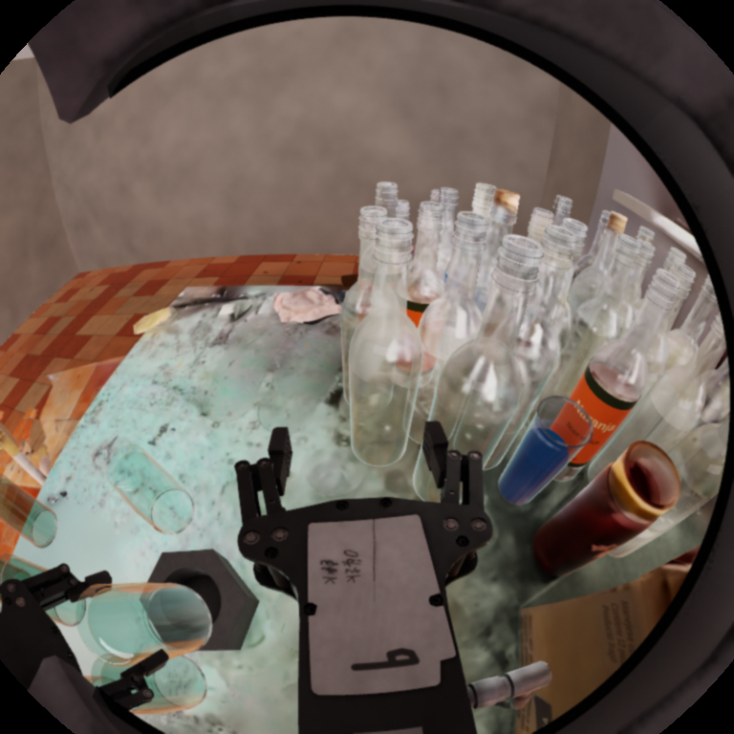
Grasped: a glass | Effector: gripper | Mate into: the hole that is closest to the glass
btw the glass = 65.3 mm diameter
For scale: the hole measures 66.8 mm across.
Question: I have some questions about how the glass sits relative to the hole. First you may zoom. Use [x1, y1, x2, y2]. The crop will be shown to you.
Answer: [50, 534, 250, 734]
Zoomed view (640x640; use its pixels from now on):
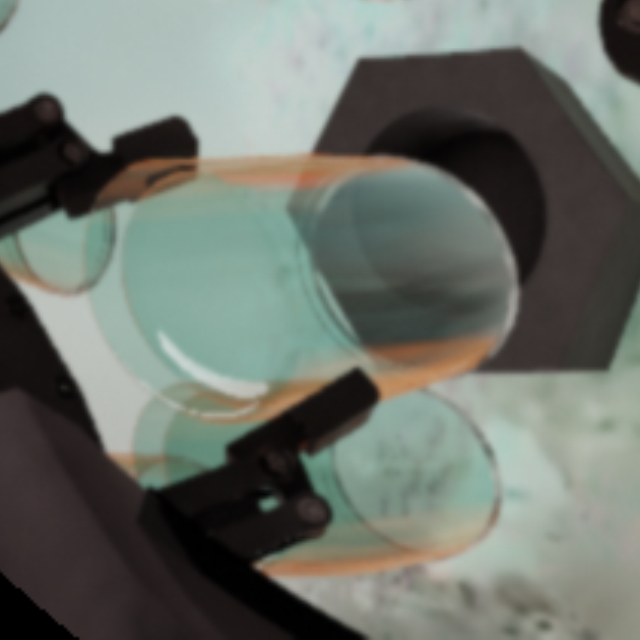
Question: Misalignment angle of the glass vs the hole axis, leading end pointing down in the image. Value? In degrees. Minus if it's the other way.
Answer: -9
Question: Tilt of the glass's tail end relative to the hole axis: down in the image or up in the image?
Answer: down
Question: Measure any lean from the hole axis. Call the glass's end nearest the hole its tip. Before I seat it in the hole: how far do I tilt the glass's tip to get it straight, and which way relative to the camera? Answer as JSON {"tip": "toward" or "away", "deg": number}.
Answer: {"tip": "toward", "deg": 6}
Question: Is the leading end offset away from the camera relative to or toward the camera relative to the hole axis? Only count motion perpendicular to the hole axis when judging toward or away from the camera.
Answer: toward
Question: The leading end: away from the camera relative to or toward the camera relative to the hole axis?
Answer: toward
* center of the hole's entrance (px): [444, 209]
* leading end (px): [410, 268]
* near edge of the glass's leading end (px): [519, 298]
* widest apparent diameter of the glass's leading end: 235 px
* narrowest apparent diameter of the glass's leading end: 191 px
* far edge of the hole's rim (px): [353, 180]
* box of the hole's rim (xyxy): [352, 107, 546, 314]
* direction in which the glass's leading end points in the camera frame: [-0.12, 0.61, 0.78]
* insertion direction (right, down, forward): [-0.02, 0.74, 0.67]
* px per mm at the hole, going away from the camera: 3.0
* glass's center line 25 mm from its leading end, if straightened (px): [364, 257]
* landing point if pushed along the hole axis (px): [450, 277]
